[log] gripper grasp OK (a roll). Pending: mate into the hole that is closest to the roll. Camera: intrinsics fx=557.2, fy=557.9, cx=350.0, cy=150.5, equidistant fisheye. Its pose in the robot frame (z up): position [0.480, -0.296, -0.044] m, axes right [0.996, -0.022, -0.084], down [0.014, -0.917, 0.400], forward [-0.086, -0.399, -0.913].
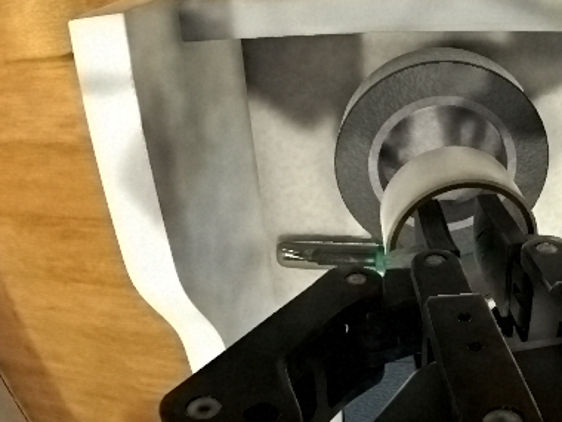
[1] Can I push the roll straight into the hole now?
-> No. Swing the roll's back end 6° left, pivoting on its leading end. Then guide it straight in.
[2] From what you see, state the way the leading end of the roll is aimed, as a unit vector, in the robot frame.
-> [-0.10, -0.01, -0.99]
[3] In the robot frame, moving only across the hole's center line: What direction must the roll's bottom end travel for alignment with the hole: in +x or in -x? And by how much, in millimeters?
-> -x, 0.1 mm
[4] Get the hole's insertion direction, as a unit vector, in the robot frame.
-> [0.00, 0.00, -1.00]
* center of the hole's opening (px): (443,167)
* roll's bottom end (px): (449,210)
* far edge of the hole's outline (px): (451,223)
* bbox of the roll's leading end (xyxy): [380, 145, 515, 268]
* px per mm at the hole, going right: 2.7
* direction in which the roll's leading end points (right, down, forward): [-0.02, -0.39, 0.92]
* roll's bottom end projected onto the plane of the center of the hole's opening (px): (443,169)
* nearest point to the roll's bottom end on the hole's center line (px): (449,208)
